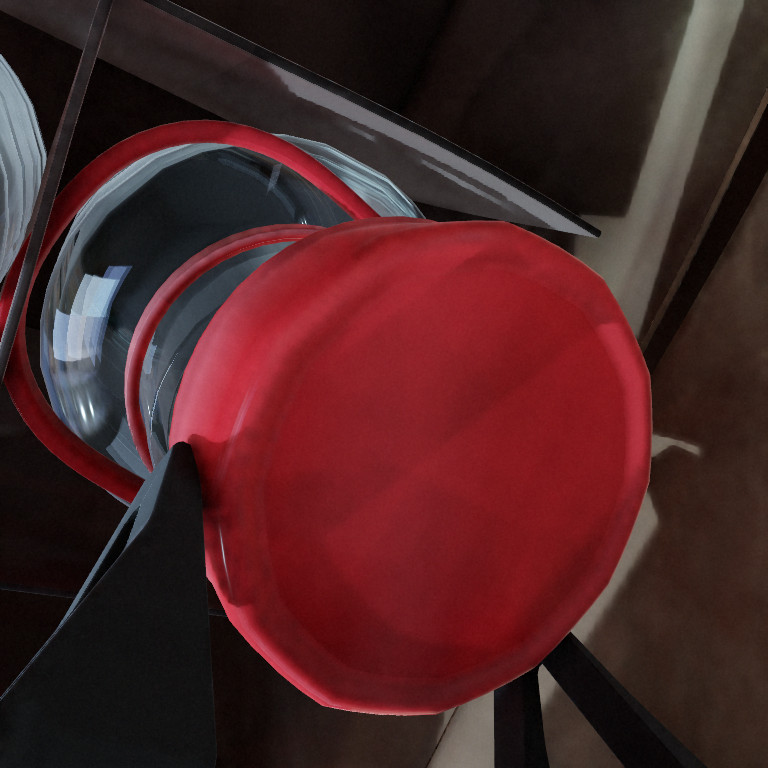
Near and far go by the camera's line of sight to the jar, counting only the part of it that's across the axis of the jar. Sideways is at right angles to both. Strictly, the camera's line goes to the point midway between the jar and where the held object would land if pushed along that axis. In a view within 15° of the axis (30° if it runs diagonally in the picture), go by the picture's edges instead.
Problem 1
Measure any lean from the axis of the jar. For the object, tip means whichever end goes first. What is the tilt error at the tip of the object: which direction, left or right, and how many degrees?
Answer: Left, 9°
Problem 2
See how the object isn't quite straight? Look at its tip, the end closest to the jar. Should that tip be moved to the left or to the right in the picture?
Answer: Right
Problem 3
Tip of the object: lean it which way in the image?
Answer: Right
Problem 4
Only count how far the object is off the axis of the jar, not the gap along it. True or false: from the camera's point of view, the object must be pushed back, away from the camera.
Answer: True
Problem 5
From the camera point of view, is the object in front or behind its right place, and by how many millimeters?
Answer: In front, 3.1 mm
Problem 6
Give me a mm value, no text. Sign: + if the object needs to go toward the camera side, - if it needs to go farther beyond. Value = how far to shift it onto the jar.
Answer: -3.1
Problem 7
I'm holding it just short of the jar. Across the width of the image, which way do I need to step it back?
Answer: To the left.
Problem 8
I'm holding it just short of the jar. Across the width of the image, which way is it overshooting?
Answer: To the right.
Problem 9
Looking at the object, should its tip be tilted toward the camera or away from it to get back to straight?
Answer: toward
